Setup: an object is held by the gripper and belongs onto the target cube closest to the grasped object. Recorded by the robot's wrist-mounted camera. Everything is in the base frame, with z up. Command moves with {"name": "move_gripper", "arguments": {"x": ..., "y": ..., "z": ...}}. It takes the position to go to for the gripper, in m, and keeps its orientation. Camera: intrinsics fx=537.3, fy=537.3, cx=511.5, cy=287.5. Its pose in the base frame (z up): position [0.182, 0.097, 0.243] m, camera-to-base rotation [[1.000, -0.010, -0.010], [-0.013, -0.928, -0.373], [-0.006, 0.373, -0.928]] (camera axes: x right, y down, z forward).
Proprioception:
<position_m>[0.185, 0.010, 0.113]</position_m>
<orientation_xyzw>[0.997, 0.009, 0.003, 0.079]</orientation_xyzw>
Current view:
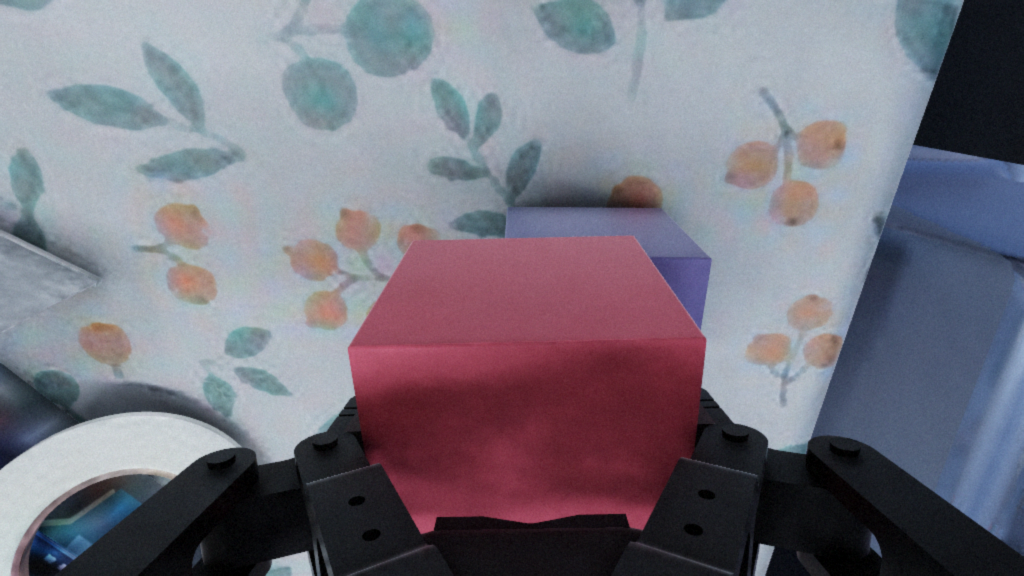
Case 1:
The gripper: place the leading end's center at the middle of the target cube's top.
{"name": "move_gripper", "arguments": {"x": 0.212, "y": 0.000, "z": 0.102}}

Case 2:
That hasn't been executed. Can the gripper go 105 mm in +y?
{"name": "move_gripper", "arguments": {"x": 0.185, "y": 0.115, "z": 0.113}}
